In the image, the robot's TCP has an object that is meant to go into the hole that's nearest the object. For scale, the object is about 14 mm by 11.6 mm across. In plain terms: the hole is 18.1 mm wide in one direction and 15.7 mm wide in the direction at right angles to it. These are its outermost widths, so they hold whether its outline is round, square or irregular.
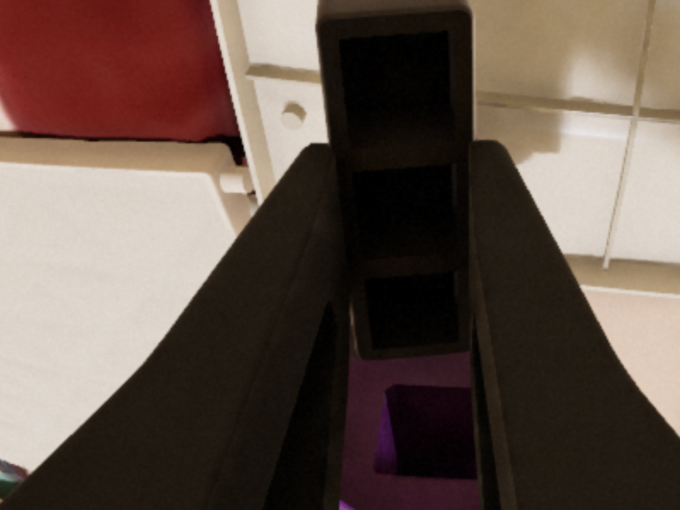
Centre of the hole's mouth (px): [440, 430]
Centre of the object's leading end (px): [412, 324]
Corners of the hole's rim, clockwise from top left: [385, 383], [503, 388], [500, 480], [372, 473]
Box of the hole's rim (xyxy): [372, 383, 503, 480]
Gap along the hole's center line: 25.7 mm
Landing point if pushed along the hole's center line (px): [423, 421]
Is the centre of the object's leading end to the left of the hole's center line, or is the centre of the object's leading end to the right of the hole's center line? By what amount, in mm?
Left, 2.4 mm
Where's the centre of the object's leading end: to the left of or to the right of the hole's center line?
Left
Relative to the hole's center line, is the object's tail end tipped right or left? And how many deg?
Right, 1°
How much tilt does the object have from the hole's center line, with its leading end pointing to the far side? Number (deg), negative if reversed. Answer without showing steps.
-8
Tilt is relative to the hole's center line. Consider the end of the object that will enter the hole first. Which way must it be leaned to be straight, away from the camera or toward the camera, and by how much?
Away from the camera, 8°
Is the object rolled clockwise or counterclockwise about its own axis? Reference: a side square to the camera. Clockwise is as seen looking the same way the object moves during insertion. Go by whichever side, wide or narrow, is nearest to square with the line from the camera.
Counterclockwise
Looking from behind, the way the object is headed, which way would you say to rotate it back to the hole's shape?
Clockwise.
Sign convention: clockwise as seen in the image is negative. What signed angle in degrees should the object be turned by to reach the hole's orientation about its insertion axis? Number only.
-11
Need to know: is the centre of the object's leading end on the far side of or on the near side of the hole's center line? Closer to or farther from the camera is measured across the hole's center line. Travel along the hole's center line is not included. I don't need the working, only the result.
Far side
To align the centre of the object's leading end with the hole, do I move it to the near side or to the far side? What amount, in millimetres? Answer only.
Near side, 1.9 mm
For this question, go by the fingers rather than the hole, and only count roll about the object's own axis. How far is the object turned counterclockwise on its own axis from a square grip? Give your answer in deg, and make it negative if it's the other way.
7
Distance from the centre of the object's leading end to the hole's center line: 3.1 mm
